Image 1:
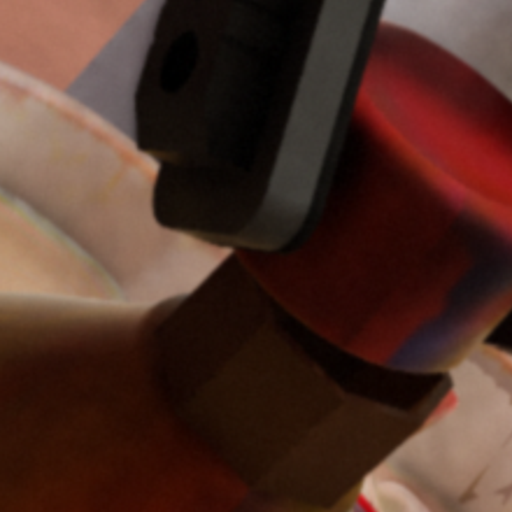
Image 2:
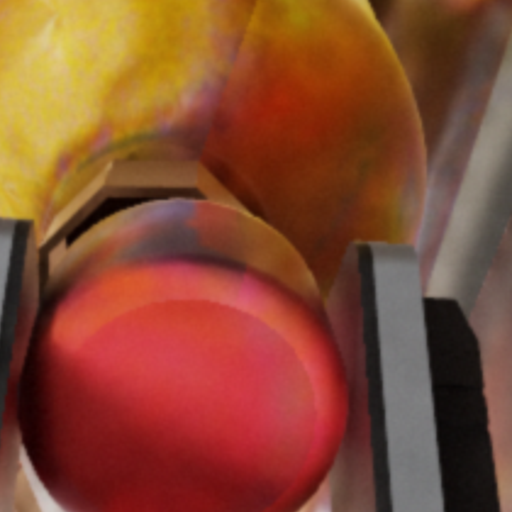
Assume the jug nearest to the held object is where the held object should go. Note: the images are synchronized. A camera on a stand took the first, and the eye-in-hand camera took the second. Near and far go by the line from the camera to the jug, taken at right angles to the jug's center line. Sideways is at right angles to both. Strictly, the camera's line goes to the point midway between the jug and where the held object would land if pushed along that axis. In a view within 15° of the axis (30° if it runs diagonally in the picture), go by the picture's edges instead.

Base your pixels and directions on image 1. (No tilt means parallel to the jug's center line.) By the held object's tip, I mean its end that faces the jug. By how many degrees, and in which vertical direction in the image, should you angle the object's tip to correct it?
6° up
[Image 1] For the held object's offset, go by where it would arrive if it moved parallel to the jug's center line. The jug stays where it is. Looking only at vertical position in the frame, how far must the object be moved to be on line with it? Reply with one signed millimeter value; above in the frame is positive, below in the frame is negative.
-5 mm
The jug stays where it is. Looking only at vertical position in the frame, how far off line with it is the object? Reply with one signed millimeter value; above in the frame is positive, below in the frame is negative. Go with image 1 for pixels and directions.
+5 mm
